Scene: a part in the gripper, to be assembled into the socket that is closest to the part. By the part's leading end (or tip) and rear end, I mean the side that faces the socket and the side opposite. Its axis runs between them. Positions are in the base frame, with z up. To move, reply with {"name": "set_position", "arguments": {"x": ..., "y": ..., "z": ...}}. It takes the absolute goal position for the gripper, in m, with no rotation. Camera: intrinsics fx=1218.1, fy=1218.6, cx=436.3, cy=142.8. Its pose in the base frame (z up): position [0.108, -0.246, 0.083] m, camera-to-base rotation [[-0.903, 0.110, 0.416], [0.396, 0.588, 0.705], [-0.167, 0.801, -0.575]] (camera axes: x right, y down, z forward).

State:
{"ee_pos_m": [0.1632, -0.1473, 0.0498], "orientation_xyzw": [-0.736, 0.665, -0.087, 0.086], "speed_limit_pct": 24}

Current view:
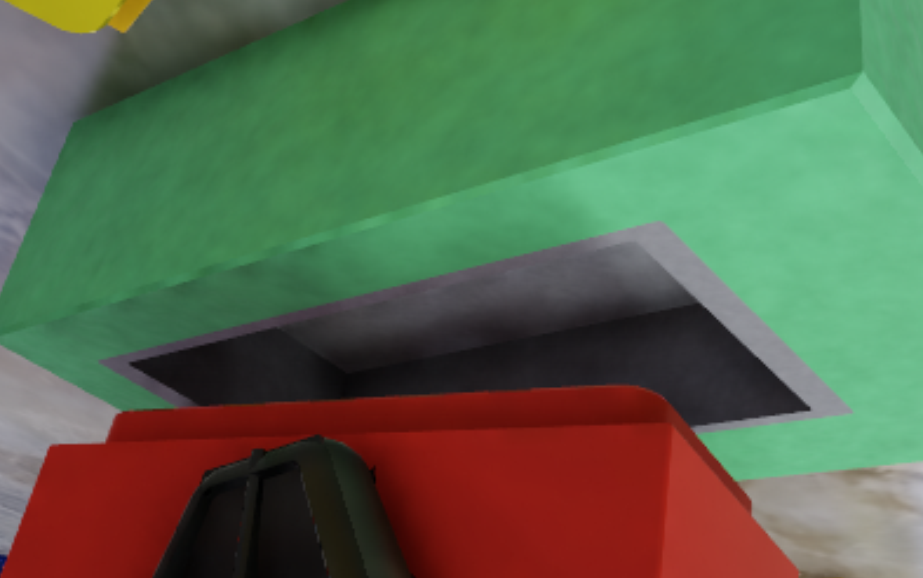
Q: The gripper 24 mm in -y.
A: {"name": "set_position", "arguments": {"x": 0.1632, "y": -0.1713, "z": 0.0498}}

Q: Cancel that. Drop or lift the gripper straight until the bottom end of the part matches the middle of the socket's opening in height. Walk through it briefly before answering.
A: Now at [0.1632, -0.1473, 0.0498]
Move by [0.0000, 0.0000, -0.0097]
x: 0.1632 + 0.0000 = 0.1632
y: -0.1473 + 0.0000 = -0.1473
z: 0.0498 - 0.0097 = 0.0401
=> {"name": "set_position", "arguments": {"x": 0.1632, "y": -0.1473, "z": 0.0401}}
